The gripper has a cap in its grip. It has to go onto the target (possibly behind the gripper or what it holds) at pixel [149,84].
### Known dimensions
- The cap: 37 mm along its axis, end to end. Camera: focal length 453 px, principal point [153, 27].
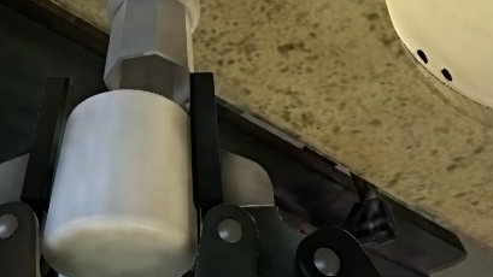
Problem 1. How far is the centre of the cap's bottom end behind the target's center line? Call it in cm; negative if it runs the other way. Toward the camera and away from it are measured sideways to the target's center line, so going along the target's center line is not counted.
-0.52
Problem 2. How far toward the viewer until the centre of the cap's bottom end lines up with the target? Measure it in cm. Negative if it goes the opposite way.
-0.52
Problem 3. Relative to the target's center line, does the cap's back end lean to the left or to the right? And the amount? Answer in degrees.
1° right
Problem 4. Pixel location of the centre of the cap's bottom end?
[131, 127]
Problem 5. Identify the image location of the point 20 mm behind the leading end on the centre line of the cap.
[126, 192]
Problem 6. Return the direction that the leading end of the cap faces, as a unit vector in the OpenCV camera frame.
[0.01, -0.64, 0.77]
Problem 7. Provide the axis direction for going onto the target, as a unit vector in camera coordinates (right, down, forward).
[0.03, -0.62, 0.78]
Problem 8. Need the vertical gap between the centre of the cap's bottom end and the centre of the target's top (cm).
2.22
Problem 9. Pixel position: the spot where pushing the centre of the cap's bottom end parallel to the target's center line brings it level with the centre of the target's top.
[135, 72]
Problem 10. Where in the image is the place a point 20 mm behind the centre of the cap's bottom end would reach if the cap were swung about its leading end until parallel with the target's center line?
[125, 192]
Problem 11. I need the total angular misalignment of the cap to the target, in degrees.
1
